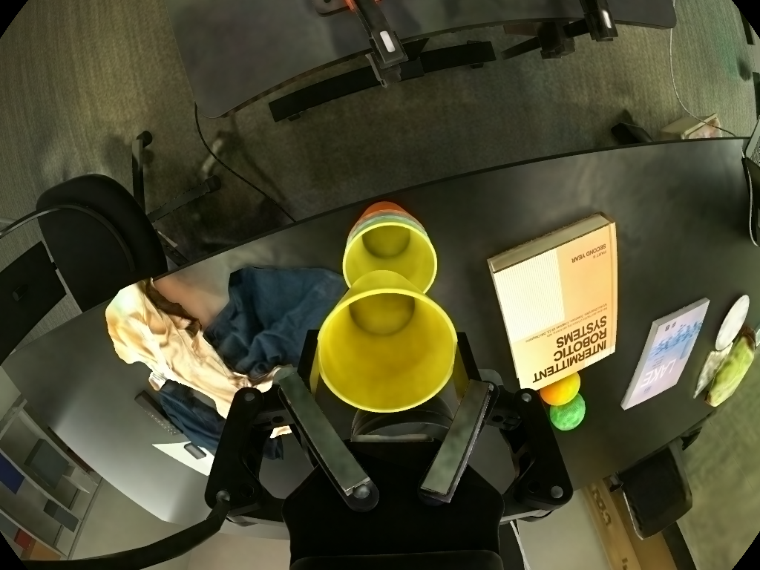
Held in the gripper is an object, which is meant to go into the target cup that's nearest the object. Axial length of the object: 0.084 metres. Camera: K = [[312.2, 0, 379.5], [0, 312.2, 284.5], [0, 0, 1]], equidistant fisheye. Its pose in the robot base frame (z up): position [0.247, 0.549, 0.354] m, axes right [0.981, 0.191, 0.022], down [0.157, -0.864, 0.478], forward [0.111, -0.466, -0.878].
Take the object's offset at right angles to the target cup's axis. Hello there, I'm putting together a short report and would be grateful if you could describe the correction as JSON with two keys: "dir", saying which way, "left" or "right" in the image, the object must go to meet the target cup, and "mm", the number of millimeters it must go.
{"dir": "right", "mm": 9}

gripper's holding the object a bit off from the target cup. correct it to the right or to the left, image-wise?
to the right

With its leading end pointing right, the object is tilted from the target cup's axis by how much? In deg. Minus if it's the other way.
-1

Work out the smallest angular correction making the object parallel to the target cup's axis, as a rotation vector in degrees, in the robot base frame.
[12, 2, 0]

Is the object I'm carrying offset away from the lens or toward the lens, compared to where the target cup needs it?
It's offset away from the lens.

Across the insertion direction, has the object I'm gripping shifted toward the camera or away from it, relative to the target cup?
It has shifted away from the camera.

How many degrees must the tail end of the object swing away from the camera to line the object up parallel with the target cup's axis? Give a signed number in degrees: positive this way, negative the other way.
12

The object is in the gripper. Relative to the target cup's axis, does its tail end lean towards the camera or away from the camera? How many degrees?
12° towards

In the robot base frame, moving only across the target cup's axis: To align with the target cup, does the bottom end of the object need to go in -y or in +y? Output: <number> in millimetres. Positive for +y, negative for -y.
21

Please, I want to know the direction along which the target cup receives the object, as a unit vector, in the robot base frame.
[0.00, 0.00, -1.00]

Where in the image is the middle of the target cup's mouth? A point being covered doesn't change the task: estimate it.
(390, 268)

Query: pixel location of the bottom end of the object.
(381, 303)

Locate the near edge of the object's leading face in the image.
(378, 269)

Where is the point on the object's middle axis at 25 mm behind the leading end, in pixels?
(382, 315)

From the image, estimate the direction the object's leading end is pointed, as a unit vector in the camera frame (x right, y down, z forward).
[-0.03, -0.29, 0.96]

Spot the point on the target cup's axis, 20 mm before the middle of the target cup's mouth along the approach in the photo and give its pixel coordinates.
(391, 279)

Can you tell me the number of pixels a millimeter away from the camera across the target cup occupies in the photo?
1.1

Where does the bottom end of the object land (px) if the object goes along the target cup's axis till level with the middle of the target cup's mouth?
(381, 289)

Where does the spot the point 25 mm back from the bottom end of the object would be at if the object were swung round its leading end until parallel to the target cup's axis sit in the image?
(382, 322)
